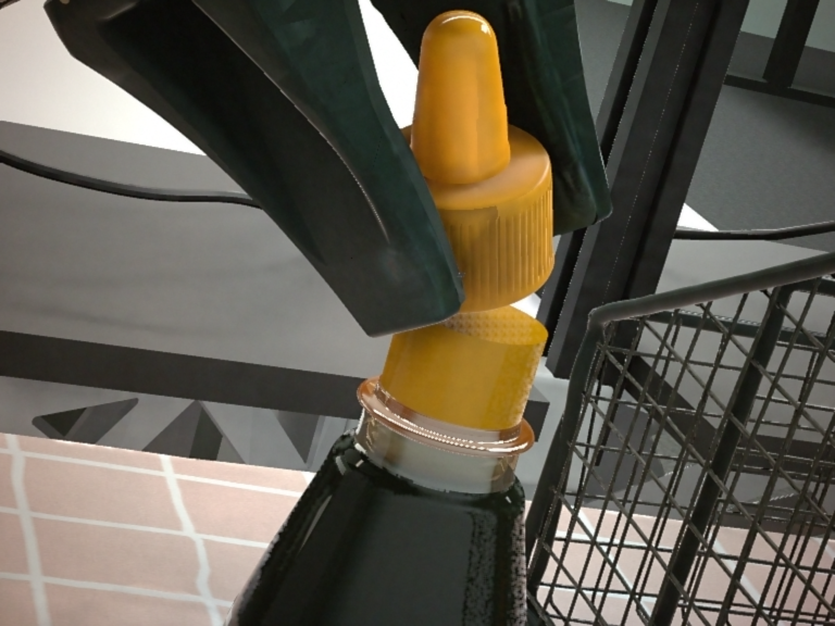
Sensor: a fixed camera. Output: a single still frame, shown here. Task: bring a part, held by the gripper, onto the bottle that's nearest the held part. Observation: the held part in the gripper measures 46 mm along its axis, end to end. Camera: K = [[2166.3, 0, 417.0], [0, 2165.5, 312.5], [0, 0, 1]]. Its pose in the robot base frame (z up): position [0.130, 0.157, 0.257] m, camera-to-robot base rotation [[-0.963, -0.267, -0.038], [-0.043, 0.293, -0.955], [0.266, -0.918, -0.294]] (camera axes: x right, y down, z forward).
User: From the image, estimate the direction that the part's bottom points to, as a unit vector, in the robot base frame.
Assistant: [-0.25, -0.32, -0.91]
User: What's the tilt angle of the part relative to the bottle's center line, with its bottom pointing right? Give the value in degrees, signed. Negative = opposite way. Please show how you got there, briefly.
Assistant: Bottom at [459, 260]
30 mm back along its center line: [459, 105]
If it were straight, that would be at [509, 91]
The difference has a component of 43.1 px left
At about 6.17 px/mm, that's 43.1 / 6.17 = 7.0 mm
Its top leans asin(7.0 / 30) = 13° that way, so its bottom points right
Final answer: 13
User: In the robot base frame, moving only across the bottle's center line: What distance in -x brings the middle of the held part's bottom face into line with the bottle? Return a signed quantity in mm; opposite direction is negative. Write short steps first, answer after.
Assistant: Move right ≈ 5.2 mm, along [-1.00, 0.06, 0.00]
Move away from the camera ≈ 1.1 mm, along [-0.06, -1.00, 0.00]
x: 5.2 × -1.0 + 1.1 × -0.06 = -5.3 mm
Final answer: 5.3
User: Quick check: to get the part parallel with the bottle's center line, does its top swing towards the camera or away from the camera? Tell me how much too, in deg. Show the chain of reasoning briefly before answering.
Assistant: If it were straight, the part would be seen about 75° from end-on
It's seen about 56° from end-on
Its top leans 75 - 56 = 19° towards the camera, so its bottom points away from the camera
Final answer: Away, 19 degrees
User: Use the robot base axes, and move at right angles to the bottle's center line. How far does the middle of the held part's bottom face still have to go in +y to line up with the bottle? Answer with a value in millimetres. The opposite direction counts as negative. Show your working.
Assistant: Move right ≈ 5.2 mm, along [-1.00, 0.06, 0.00]
Move away from the camera ≈ 1.1 mm, along [-0.06, -1.00, 0.00]
y: 5.2 × 0.06 + 1.1 × -1.0 = -0.8 mm
Final answer: -0.8
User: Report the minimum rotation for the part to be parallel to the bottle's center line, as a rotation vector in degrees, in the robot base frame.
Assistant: [19, -15, 0]
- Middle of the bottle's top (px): [476, 314]
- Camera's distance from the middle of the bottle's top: 36.8 cm
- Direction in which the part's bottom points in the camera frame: [0.01, 0.81, 0.58]
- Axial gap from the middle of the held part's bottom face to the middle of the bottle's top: 8.6 mm
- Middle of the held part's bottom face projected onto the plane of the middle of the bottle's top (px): [446, 307]
